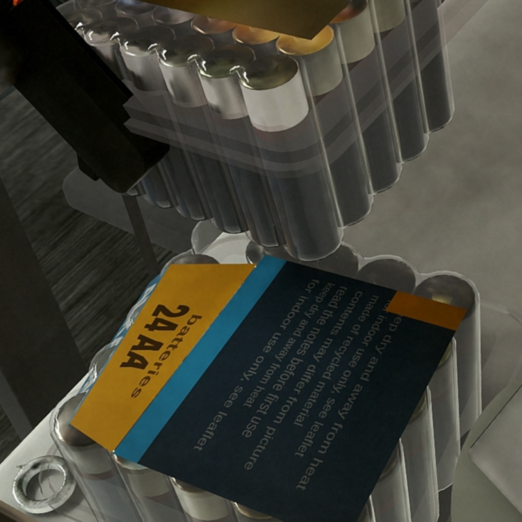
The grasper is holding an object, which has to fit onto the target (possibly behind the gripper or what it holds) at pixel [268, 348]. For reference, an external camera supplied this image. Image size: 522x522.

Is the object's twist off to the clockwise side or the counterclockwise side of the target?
clockwise
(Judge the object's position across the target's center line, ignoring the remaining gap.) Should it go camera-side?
Yes.
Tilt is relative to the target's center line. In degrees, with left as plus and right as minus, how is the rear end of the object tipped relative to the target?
+4°
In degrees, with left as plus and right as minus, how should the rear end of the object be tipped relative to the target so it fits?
-4°
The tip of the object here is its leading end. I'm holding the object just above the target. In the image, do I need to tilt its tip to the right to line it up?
No
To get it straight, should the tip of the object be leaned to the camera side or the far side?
Lean it 3° to the far side.
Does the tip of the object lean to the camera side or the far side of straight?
It leans to the camera side, by 3°.
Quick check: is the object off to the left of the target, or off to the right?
It's off to the right.
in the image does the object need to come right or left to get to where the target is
left
